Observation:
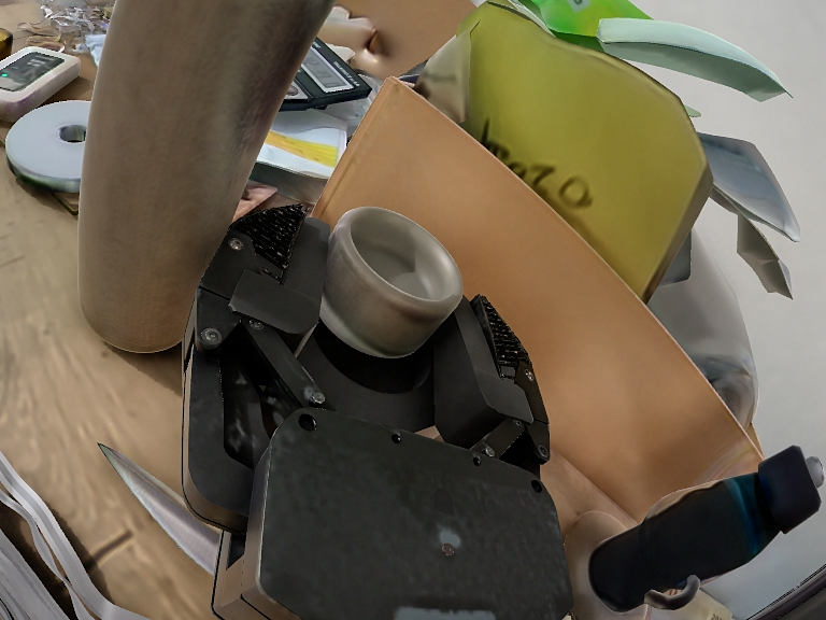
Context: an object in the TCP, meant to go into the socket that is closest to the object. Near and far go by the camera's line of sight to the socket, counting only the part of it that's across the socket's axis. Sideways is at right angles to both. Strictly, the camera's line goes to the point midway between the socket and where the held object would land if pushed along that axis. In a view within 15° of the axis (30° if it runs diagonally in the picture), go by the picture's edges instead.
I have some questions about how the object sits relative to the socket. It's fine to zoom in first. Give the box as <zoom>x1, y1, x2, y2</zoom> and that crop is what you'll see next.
<zoom>200, 240, 470, 510</zoom>
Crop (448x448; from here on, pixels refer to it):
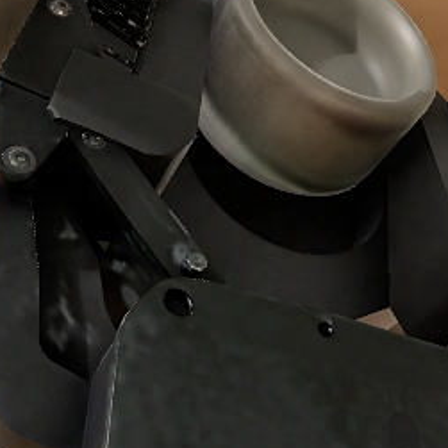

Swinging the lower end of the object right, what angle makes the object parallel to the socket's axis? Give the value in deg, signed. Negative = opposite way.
-0.5

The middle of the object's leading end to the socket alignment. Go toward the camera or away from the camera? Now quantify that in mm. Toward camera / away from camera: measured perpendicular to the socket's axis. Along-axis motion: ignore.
Toward, 10.5 mm

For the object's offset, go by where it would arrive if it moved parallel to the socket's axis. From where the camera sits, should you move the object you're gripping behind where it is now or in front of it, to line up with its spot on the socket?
In front

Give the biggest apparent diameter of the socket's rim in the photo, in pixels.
230 px

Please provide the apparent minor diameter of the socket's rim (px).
152 px

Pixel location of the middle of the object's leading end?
(277, 111)

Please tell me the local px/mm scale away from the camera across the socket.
2.4

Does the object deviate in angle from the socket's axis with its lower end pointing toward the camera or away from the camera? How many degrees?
Toward, 0.3°

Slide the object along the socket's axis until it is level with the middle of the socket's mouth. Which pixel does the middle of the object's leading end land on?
(275, 112)

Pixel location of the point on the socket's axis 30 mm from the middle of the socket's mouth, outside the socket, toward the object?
(345, 81)

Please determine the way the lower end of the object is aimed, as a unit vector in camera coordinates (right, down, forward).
[-0.52, 0.63, 0.57]

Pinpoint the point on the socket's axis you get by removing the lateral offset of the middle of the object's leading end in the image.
(289, 151)

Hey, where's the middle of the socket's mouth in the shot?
(288, 153)

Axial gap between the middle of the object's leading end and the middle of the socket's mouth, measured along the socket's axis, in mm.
0.8 mm

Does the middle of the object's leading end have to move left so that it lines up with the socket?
No

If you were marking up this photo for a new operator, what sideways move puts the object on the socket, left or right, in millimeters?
Right, 9.7 mm

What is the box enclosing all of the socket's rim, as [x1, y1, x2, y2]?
[181, 66, 383, 255]

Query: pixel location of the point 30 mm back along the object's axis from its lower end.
(330, 37)
